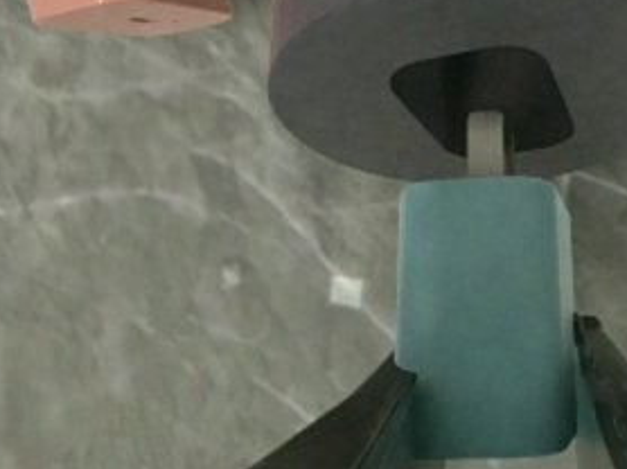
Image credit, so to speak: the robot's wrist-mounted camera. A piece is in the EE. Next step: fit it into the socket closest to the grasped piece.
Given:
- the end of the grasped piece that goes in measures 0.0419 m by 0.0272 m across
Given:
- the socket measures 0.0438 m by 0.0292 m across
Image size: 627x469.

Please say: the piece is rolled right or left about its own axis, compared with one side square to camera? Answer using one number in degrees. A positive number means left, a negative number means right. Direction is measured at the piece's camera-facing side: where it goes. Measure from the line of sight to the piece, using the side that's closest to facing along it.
11

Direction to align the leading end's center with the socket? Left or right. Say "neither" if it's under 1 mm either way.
neither
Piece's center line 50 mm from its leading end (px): (494, 390)
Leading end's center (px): (492, 122)

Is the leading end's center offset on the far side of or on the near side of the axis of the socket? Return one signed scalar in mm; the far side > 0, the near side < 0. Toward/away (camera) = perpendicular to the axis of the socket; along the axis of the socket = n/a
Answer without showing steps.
0

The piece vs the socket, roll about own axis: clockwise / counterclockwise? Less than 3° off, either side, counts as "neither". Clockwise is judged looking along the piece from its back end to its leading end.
Clockwise

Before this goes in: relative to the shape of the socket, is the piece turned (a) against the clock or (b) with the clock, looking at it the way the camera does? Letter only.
b
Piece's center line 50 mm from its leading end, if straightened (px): (509, 389)
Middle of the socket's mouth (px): (490, 110)

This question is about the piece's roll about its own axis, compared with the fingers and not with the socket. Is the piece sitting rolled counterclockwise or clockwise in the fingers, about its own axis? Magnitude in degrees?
Counterclockwise, 9°

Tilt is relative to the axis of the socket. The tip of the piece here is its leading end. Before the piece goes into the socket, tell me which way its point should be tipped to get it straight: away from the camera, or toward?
Away

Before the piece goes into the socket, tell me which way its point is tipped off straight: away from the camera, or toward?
Toward
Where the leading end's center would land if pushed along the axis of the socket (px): (491, 110)
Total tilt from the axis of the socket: 8°
